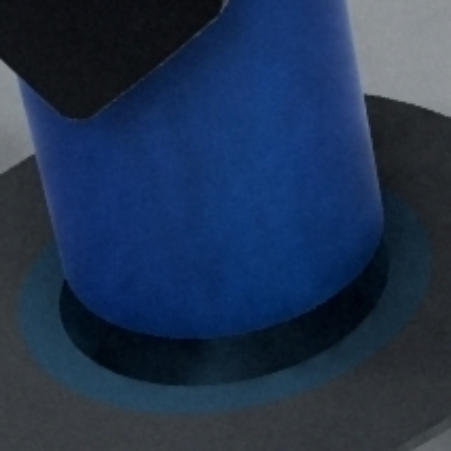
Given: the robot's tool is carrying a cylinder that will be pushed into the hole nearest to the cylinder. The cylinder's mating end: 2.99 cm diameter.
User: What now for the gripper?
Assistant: Shift the cylinder 0.7 mm left and 3.0 mm toward the camera. Then guide it straight in.
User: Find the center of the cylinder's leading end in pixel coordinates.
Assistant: (223, 241)
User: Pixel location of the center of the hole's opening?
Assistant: (223, 280)
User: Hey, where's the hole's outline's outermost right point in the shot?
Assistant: (387, 248)
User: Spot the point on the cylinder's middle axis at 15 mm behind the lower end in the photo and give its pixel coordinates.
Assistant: (197, 105)
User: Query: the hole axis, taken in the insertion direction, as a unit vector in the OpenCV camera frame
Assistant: [0.14, 0.75, 0.65]
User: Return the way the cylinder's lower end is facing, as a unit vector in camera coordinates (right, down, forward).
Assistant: [0.15, 0.76, 0.64]
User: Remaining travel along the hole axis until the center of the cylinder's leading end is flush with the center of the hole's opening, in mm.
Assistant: 2.2 mm
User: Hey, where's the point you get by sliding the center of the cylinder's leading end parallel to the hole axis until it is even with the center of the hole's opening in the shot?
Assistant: (227, 260)
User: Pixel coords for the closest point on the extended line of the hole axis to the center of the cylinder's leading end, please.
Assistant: (220, 261)
